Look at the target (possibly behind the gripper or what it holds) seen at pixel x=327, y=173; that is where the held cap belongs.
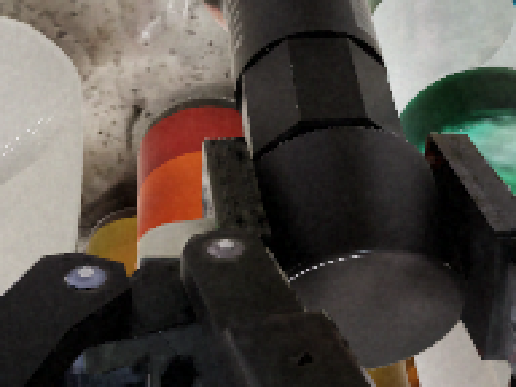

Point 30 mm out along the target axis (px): [356, 316]

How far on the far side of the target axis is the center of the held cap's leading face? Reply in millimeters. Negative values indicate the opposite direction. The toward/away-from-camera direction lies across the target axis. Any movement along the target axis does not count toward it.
2
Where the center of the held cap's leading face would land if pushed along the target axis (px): [330, 180]
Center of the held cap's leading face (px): [333, 194]
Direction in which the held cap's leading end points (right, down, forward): [-0.02, -0.66, 0.76]
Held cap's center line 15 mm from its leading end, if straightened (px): [347, 263]
